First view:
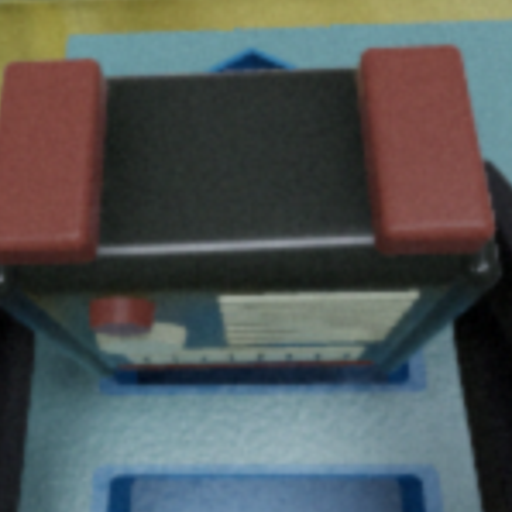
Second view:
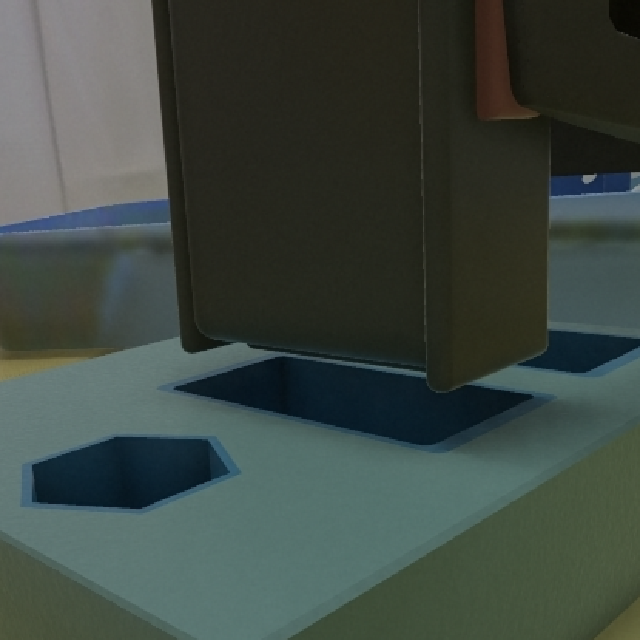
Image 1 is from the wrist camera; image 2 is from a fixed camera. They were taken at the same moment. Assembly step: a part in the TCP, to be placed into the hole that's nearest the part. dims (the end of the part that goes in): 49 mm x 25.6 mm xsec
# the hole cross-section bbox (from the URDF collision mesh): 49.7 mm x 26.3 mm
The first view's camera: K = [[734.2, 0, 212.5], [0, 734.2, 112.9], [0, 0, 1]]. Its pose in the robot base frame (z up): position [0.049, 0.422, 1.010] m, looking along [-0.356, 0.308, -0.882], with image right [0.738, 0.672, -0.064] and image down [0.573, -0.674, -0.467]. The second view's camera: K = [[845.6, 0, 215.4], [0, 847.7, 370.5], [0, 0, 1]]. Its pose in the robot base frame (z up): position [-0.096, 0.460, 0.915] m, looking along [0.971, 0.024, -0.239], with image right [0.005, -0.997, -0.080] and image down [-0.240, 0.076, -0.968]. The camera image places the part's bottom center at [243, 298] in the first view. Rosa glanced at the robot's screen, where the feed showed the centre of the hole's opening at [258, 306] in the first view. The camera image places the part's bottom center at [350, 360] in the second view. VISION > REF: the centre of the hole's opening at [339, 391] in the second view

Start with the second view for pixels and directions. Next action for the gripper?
Move the part 2 mm to the left and 2 mm away from the viewer. Then slide it straight in.
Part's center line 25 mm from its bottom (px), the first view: [240, 257]
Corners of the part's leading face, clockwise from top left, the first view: [107, 232], [377, 225], [394, 372], [99, 377]
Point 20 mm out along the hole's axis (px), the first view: [257, 275]
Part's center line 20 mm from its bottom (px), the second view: [345, 223]
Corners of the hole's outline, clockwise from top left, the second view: [169, 388], [281, 355], [537, 395], [428, 447]
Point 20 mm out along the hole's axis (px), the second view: [333, 259]
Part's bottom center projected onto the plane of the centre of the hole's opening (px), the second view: [352, 394]
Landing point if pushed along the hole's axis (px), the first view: [244, 305]

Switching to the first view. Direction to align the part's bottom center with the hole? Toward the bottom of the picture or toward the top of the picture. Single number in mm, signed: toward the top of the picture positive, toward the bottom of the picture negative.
0
